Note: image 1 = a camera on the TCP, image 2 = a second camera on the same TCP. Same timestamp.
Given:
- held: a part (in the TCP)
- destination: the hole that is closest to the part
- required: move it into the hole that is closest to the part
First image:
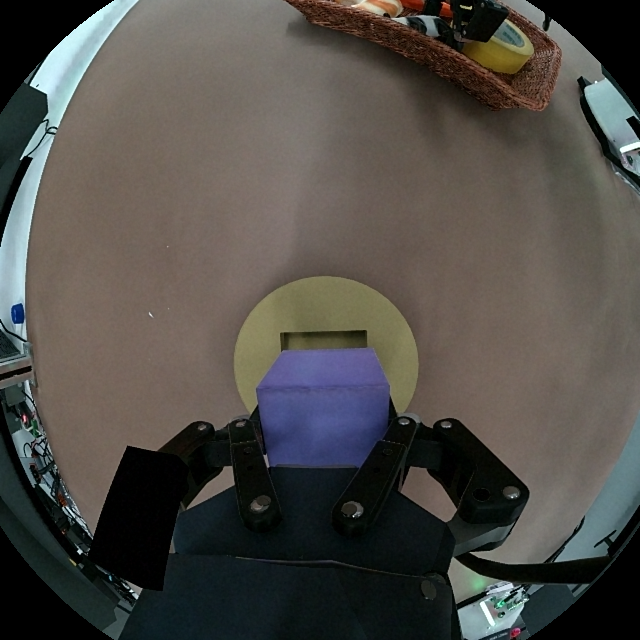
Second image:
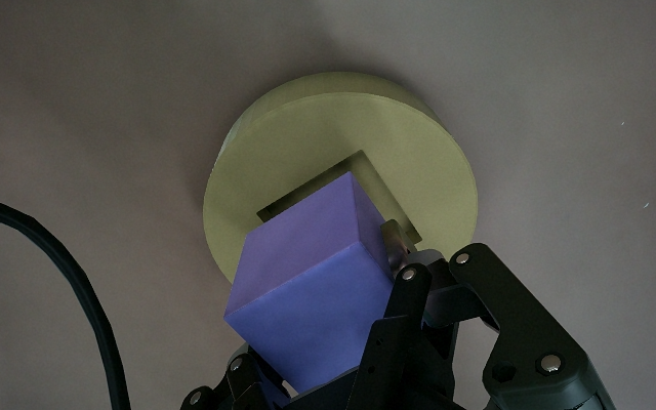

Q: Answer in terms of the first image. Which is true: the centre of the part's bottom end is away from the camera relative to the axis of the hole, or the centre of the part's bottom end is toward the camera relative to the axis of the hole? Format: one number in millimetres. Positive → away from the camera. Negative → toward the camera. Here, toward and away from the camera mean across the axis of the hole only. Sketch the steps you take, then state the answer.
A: The first image: leading end at [329, 391], hole at [324, 374]
The second image: leading end at [332, 248], hole at [341, 226]
Let g be the gap along the axis, d the offset away from the first image's camera, and s the offset to the right in the first image
s ≈ 4.6 mm
In the first image it looks 11.4 mm out along the axis: 0.32 g + 0.95 d - 0.03 s = 11.4
In the second image it looks 10.0 mm out along the axis: 0.55 g - 0.79 d + 0.27 s = 10.0
Solving: g = 22.5 mm, d = 4.6 mm
So: 4.6
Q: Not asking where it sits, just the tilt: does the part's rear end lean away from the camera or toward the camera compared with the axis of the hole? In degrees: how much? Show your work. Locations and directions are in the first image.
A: If it were straight, the part would be seen about 22° from end-on
It's seen about 26° from end-on
Its rear end leans 26 - 22 = 4° away from the camera, so its leading end points toward the camera
So: Away, 4°
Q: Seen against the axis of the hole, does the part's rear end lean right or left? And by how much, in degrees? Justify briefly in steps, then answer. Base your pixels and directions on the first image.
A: Leading end at [329, 391]
50 mm back along its center line: [325, 432]
If it were straight, that would be at [326, 427]
The difference has a component of 0.0 px right
At about 1.95 px/mm, that's 0.0 / 1.95 = 0.0 mm
Its rear end leans asin(0.0 / 50) = 0° that way
So: 0°
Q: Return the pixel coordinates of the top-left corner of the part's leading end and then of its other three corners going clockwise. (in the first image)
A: [282, 350], [373, 347], [371, 426], [290, 427]
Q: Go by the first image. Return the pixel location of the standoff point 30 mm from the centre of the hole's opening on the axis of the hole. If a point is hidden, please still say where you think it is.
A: [322, 388]
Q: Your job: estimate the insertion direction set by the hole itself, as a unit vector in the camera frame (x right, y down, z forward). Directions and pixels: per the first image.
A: [0.06, -0.12, 0.99]
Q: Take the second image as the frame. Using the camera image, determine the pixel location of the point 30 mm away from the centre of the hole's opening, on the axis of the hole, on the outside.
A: [345, 261]
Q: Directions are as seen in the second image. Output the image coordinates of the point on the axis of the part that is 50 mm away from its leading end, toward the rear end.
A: [334, 316]
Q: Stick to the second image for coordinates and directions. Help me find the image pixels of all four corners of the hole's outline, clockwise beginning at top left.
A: [255, 213], [361, 148], [423, 240], [324, 291]
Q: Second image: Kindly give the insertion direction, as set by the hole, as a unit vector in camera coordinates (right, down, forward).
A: [-0.04, -0.51, 0.86]
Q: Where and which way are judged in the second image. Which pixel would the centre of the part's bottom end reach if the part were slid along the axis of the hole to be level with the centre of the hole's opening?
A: [330, 223]
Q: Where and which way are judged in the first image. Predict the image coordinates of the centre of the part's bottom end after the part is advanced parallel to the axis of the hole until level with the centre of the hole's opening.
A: [330, 380]
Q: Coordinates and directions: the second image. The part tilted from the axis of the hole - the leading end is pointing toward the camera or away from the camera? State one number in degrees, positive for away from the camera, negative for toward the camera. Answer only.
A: 3
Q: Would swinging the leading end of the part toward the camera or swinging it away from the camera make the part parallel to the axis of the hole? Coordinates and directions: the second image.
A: Toward
